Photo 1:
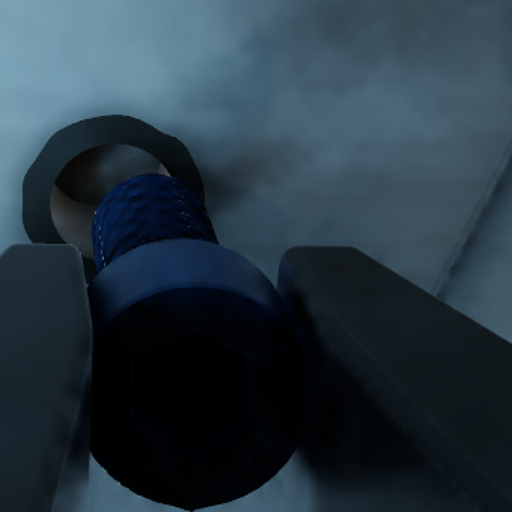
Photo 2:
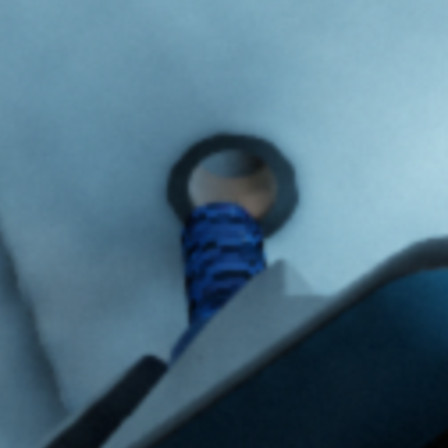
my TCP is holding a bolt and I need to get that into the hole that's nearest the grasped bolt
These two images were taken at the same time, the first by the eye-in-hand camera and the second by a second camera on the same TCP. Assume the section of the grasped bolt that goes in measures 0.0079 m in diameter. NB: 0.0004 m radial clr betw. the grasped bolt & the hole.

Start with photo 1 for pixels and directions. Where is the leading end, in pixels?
[150, 228]
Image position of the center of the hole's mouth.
[113, 203]
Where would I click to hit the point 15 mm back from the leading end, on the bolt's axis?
[171, 310]
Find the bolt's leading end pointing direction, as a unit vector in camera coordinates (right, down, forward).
[0.01, -0.14, 0.99]
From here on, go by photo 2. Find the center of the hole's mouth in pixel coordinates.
[233, 189]
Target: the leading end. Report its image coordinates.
[221, 235]
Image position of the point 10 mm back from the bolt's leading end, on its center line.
[228, 297]
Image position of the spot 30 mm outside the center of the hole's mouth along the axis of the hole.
[234, 366]
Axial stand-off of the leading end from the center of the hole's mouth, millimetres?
5.7 mm
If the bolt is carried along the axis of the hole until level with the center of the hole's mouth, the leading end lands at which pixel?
[221, 204]
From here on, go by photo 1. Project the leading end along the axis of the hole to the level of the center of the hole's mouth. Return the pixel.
[142, 195]
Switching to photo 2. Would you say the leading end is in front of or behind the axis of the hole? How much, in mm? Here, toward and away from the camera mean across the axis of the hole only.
Behind, 1.7 mm
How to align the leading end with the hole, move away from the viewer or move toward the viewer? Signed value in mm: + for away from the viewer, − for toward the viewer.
-1.7
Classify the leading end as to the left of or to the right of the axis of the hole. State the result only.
Left
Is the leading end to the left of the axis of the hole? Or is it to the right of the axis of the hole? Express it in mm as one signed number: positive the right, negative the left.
-1.2
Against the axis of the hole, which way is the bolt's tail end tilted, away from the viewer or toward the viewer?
Away
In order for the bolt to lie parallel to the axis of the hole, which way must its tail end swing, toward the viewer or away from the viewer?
Toward
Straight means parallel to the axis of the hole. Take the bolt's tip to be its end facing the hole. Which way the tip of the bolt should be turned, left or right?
It should be turned to the right.
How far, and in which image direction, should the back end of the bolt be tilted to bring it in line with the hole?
4.1° to the left
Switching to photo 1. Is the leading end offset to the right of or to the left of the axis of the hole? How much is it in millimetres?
Right, 2.1 mm
